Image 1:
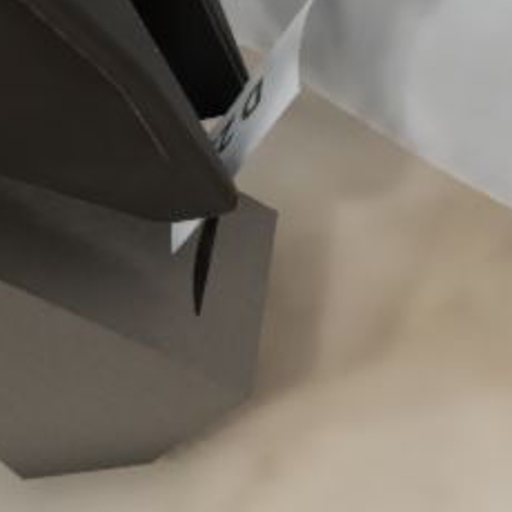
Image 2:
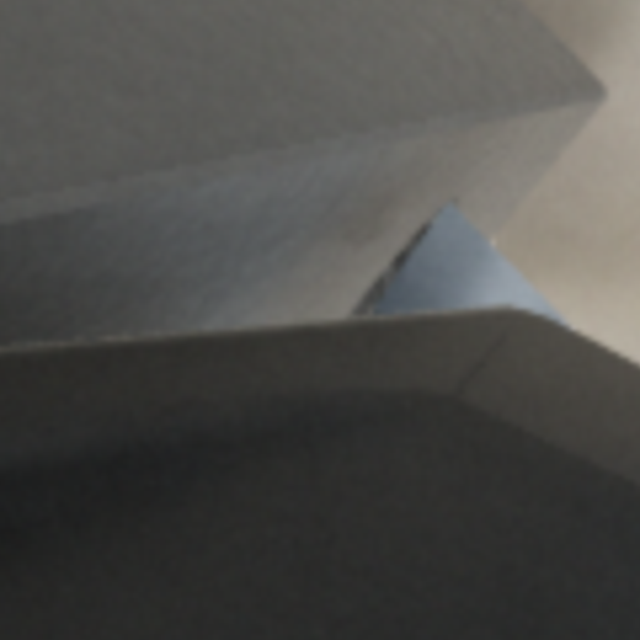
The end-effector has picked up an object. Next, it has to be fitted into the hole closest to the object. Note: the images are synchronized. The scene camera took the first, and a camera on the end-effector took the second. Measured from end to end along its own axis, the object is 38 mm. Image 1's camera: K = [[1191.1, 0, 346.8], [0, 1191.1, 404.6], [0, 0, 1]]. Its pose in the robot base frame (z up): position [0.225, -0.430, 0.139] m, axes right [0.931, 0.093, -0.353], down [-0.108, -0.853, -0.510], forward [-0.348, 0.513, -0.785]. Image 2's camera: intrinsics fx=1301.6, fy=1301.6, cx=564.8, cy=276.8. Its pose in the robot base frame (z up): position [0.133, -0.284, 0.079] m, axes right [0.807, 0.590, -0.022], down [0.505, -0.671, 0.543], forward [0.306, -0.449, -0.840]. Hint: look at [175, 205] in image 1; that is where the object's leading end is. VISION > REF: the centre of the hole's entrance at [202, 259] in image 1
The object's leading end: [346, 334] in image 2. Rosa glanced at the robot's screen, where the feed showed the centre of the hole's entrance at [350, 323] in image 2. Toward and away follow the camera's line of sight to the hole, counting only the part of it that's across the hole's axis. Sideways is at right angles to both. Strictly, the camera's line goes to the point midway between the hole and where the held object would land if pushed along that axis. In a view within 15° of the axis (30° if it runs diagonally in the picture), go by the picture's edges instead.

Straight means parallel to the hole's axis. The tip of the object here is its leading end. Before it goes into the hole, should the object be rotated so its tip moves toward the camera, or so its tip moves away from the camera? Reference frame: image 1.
It should be rotated so its tip moves toward the camera.

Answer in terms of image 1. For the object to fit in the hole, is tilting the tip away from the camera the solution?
No

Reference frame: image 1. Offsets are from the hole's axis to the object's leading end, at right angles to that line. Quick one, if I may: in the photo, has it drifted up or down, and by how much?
Up, 8.3 mm

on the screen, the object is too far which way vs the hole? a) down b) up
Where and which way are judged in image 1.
b

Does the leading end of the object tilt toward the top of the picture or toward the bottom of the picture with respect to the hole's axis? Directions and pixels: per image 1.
Down

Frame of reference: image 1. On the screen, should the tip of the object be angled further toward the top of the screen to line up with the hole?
Yes
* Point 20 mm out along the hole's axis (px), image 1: [280, 193]
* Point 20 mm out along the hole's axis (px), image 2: [599, 600]
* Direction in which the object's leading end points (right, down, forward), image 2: [-0.63, -0.72, 0.29]
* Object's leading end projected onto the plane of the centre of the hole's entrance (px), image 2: [313, 297]
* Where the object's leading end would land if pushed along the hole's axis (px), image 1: [166, 213]

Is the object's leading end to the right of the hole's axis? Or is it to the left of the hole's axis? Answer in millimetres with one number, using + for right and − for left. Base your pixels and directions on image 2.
-0.5
